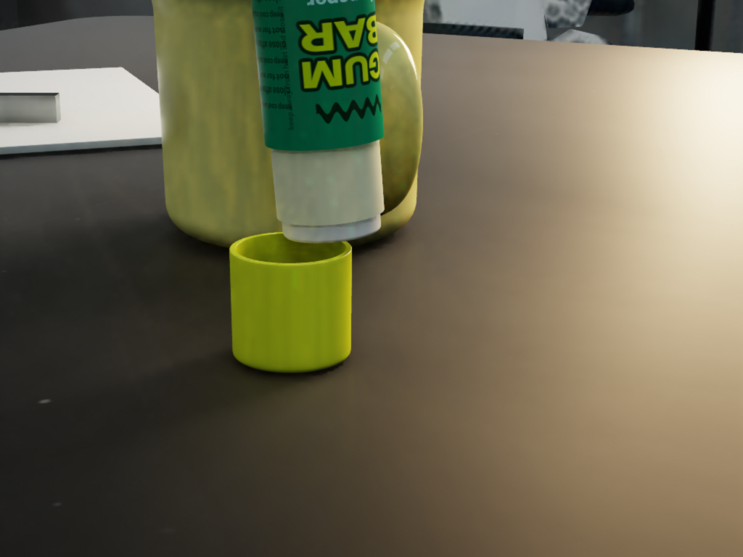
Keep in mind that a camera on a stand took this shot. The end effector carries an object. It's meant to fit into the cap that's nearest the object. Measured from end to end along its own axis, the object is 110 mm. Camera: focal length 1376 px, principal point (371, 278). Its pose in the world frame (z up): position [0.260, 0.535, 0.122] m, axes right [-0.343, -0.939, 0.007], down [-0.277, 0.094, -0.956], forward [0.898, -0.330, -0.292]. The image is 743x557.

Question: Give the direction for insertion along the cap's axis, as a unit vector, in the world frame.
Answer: [0.00, 0.00, -1.00]

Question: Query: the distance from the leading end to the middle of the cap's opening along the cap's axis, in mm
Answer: 3 mm

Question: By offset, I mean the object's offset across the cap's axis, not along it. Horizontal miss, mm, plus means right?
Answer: 10 mm

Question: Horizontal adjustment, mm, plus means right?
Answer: -10 mm

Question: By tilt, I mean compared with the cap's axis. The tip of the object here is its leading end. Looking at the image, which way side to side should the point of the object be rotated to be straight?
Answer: Left

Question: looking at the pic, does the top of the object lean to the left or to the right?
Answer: left

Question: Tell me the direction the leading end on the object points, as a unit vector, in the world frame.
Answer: [-0.05, -0.07, -1.00]

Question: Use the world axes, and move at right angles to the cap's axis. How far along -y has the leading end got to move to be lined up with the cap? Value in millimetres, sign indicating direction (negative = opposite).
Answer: -11

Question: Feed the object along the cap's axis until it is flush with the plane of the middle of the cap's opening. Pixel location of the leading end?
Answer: (332, 244)

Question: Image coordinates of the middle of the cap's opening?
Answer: (290, 247)

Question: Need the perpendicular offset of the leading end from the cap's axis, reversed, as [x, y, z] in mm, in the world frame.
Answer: [0.2, 10.9, 0.0]

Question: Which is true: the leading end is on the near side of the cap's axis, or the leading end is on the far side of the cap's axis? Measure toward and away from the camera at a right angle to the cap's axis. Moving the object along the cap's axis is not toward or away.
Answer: far side

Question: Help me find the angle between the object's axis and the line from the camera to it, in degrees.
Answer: 77°

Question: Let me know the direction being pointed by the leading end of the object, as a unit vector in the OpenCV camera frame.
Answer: [0.07, 0.96, 0.27]

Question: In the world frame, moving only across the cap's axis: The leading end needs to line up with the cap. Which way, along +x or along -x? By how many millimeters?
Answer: 0 mm

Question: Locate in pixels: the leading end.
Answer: (332, 231)

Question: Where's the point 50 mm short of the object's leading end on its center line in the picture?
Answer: (315, 31)

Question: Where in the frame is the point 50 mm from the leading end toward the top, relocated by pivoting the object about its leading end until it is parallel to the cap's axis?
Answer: (332, 31)

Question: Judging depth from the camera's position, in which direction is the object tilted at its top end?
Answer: Away from the camera's position

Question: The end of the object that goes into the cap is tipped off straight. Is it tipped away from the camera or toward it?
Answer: toward

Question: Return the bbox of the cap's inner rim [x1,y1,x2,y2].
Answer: [236, 233, 345, 263]
